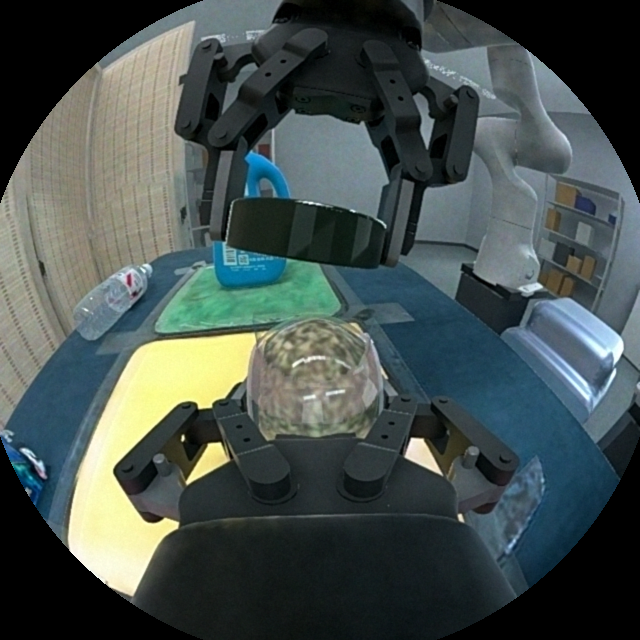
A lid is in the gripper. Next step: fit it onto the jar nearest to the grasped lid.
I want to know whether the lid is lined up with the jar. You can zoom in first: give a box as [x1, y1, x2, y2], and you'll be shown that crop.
[210, 110, 470, 370]
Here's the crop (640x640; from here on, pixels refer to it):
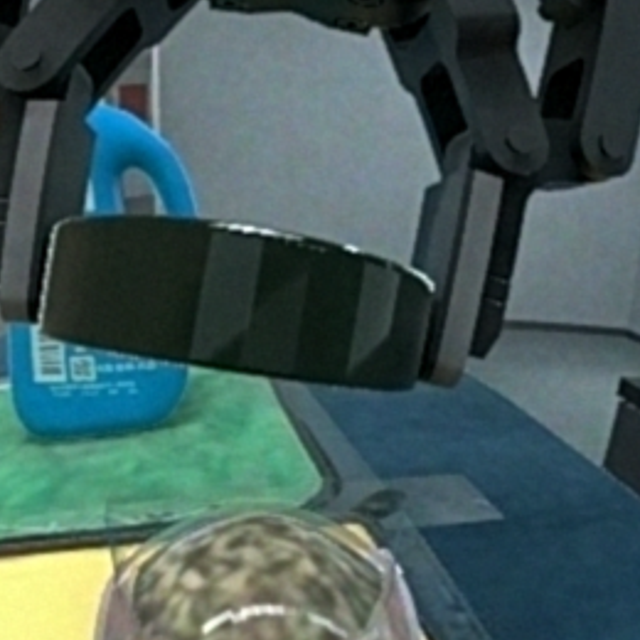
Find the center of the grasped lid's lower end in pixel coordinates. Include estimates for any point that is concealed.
[227, 352]
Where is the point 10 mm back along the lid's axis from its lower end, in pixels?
[237, 296]
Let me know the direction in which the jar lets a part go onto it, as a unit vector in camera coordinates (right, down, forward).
[0.00, 0.85, 0.53]
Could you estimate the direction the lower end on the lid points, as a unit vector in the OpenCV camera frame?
[-0.17, 0.93, 0.34]
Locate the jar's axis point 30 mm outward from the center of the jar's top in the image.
[253, 404]
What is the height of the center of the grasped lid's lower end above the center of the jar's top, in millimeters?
40.6
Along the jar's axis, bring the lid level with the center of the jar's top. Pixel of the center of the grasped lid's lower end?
[234, 547]
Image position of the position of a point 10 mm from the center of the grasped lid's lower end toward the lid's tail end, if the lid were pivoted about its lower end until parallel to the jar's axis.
[226, 296]
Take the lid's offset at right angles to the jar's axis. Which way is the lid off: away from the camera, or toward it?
toward
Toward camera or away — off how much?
2.3 mm toward the camera.
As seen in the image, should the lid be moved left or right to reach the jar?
Right
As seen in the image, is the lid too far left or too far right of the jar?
Too far left
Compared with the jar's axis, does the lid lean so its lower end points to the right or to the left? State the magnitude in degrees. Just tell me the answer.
10 degrees left
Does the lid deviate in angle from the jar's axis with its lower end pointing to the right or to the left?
left
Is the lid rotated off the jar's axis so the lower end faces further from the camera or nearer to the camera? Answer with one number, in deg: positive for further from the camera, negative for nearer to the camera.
-11
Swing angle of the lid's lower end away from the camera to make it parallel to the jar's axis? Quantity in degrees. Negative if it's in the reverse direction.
11
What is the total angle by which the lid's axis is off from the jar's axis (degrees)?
15
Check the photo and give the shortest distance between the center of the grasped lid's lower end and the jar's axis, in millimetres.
4.9
